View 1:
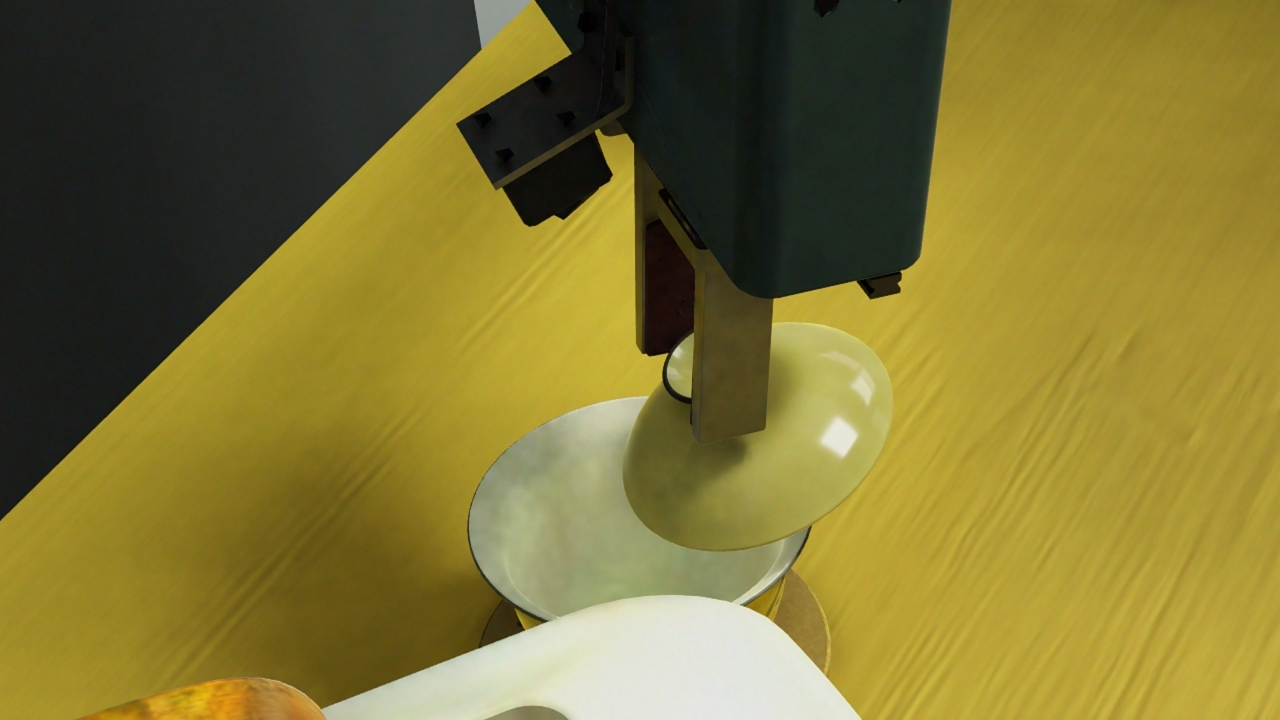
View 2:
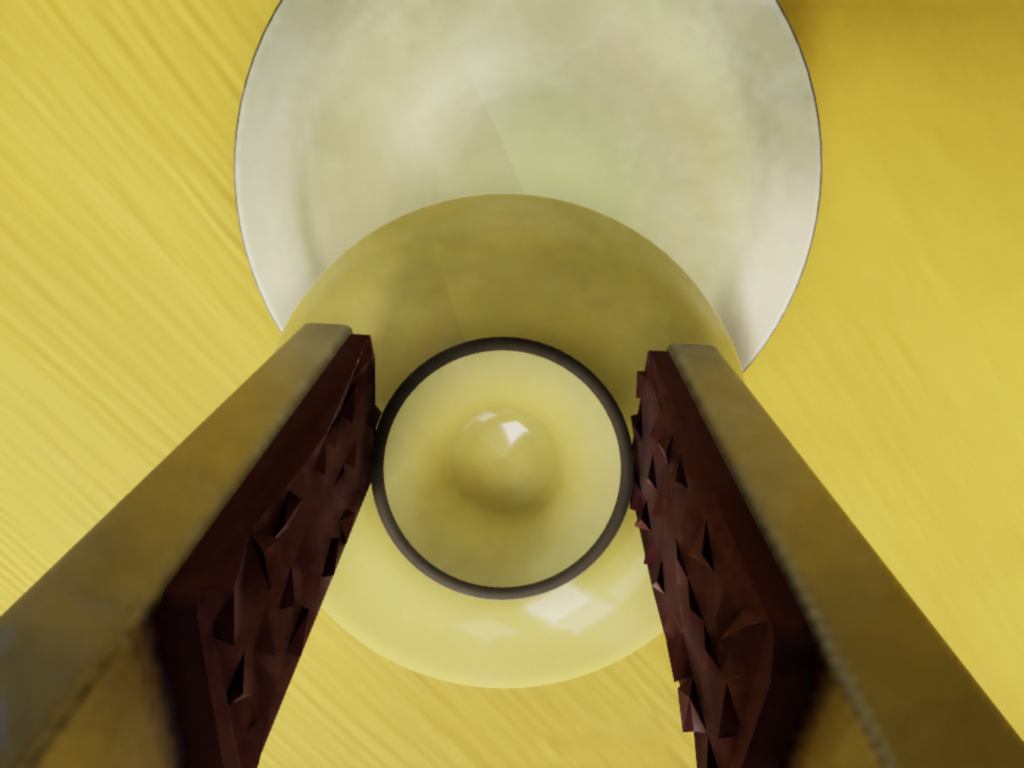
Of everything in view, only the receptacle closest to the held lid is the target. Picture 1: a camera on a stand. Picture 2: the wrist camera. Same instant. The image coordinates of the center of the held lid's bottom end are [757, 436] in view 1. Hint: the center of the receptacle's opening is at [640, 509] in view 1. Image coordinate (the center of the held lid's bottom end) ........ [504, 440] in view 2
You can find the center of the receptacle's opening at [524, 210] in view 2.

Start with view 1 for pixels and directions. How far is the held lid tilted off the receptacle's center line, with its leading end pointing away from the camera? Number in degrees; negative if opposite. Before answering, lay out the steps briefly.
Leading end at [757, 436]
10 mm back along its center line: [743, 412]
If it were straight, that would be at [754, 407]
The difference has a component of 2.3 px toward the camera
At about 2.56 px/mm, that's 2.3 / 2.56 = 0.9 mm
Its tail end leans asin(0.9 / 10) = 5° that way, so its leading end points away from the camera
Answer: 5

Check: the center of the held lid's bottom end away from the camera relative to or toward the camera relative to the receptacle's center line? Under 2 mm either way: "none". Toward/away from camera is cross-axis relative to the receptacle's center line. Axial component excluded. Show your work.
Leading end at [757, 436], receptacle at [640, 509]
Gap along the axis ≈ 12.8 mm
Pushed straight in, it lands at [760, 472]
Its miss has a component of 24.0 px away from the camera
Scale that way ≈ 2.6 px/mm
Offset = 24.0 / 2.6 = 9.2 mm
Answer: away

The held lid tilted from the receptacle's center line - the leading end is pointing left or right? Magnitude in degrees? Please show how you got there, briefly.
Leading end at [757, 436]
10 mm back along its center line: [743, 412]
If it were straight, that would be at [754, 407]
The difference has a component of 12.0 px left
At about 3.91 px/mm, that's 12.0 / 3.91 = 3.1 mm
Its tail end leans asin(3.1 / 10) = 18° that way, so its leading end points right
Answer: right, 18°

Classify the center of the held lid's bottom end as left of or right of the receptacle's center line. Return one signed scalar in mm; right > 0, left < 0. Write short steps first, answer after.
Leading end at [757, 436], receptacle at [640, 509]
Gap along the axis ≈ 12.8 mm
Pushed straight in, it lands at [760, 472]
Its miss has a component of 123.2 px right
Scale that way ≈ 3.84 px/mm
Offset = 123.2 / 3.84 = 32.1 mm
Answer: 32.1
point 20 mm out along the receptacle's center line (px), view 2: [523, 221]
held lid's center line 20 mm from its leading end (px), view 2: [503, 456]
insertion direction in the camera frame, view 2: [0.02, -0.33, 0.95]
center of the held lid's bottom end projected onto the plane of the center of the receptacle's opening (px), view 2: [507, 410]

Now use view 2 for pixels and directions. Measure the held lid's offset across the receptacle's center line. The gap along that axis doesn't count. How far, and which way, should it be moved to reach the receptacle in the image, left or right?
2.7 mm right

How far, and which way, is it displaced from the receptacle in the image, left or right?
2.7 mm left
